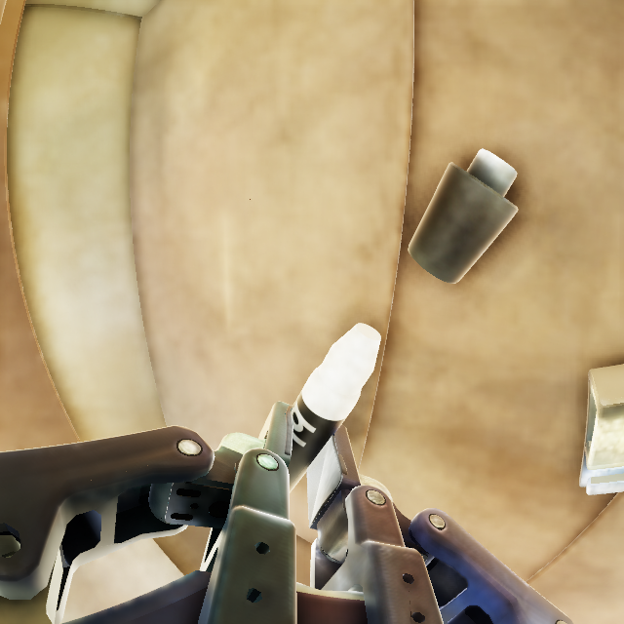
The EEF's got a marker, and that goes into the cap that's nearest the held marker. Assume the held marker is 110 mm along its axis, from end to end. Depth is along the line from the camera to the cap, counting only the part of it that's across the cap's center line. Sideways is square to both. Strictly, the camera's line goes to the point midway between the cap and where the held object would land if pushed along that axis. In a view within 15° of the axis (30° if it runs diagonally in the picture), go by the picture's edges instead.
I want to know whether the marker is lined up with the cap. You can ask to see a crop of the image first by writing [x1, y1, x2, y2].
[240, 190, 510, 460]
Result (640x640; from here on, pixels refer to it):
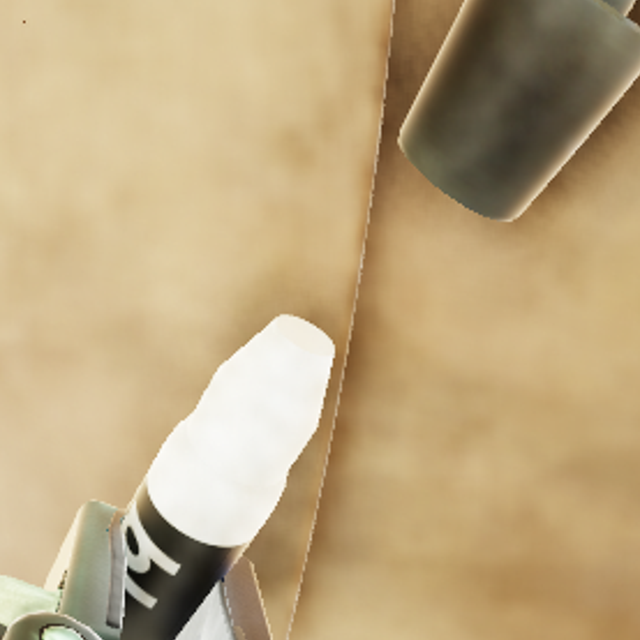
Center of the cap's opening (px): (459, 173)
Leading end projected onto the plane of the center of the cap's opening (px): (427, 156)
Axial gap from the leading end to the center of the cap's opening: 26.6 mm
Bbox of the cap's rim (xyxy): [400, 131, 515, 219]
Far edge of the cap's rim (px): (468, 157)
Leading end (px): (305, 335)
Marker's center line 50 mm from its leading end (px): (145, 589)
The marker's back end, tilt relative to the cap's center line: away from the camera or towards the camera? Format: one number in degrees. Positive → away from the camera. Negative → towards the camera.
-10
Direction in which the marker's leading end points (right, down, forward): [0.40, -0.81, -0.42]
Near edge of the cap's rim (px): (448, 192)
